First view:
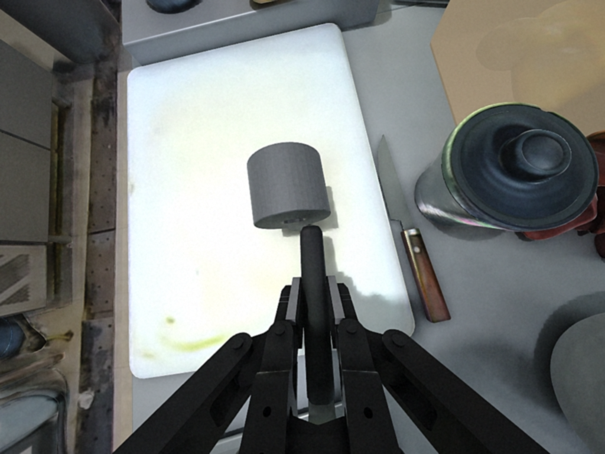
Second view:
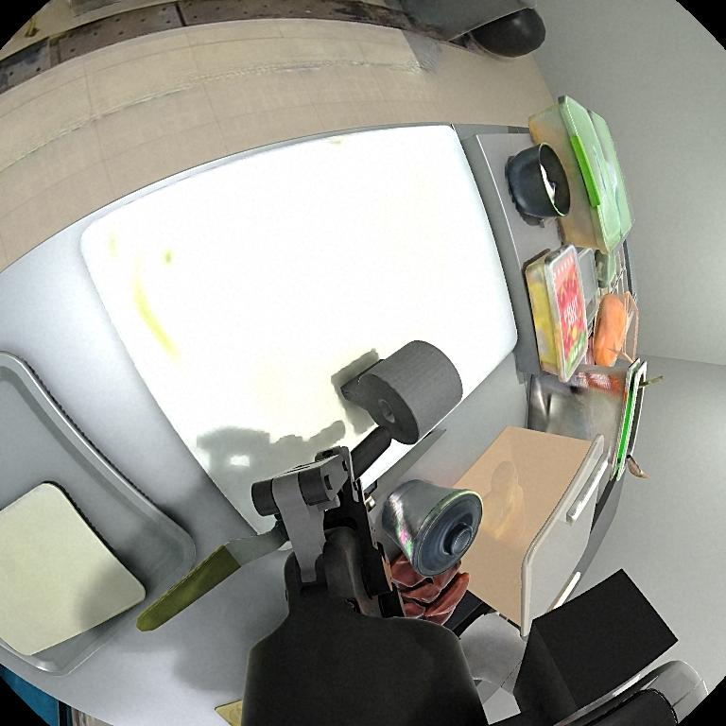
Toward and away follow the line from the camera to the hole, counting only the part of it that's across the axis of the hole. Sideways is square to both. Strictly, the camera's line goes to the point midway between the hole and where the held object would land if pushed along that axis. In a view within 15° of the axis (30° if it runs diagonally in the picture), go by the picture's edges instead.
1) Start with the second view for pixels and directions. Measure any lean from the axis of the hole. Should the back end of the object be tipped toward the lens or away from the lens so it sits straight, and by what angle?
Away from the lens, 16°
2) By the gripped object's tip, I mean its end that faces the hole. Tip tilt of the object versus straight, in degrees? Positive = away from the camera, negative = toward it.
+16°
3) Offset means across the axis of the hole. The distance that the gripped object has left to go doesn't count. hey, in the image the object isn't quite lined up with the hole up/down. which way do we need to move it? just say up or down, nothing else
up
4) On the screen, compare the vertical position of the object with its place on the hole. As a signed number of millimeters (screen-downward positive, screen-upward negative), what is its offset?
+12 mm
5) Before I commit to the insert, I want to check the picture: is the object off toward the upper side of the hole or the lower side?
It's off toward the lower side in the picture.
